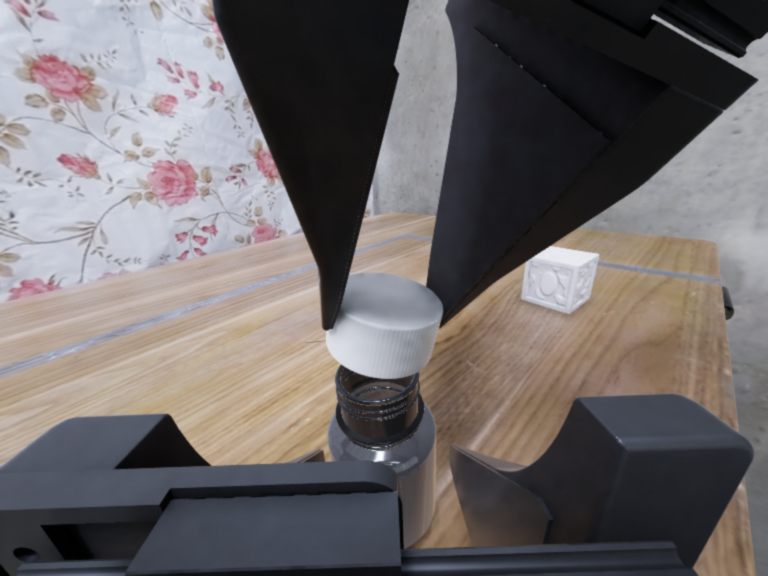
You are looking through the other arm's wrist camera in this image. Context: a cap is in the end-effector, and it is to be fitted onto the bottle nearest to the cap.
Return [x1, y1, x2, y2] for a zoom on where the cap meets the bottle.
[310, 290, 530, 510]
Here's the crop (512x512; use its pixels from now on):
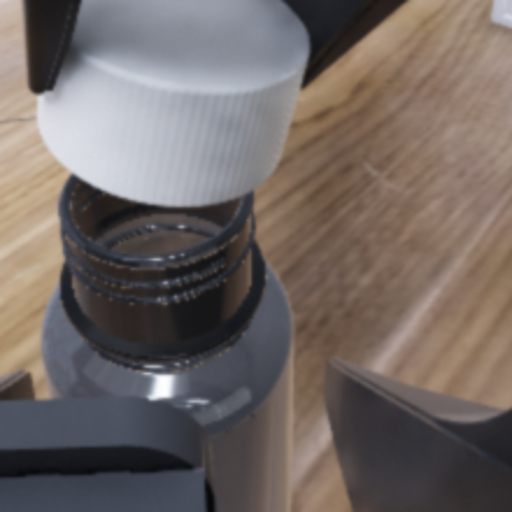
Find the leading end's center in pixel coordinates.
(161, 119)
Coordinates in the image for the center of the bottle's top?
(155, 189)
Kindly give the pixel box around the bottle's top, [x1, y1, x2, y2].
[58, 133, 253, 261]
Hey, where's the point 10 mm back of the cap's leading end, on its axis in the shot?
(171, 63)
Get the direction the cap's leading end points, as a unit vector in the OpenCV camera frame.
[-0.15, 0.89, 0.44]
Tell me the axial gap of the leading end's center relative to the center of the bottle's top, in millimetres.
17.8
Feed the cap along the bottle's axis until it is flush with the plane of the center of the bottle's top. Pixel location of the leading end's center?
(168, 212)
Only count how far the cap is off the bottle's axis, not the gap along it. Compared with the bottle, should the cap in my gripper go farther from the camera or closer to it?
It should go farther from the camera.
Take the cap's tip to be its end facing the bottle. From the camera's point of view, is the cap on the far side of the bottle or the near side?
The near side
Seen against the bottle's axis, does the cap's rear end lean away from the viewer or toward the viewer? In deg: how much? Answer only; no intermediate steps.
4.3 degrees toward
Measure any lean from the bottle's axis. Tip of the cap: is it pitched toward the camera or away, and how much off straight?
Away, 4.3°
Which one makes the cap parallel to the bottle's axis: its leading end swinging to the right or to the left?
Right
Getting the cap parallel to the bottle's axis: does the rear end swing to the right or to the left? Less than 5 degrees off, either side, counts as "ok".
Left
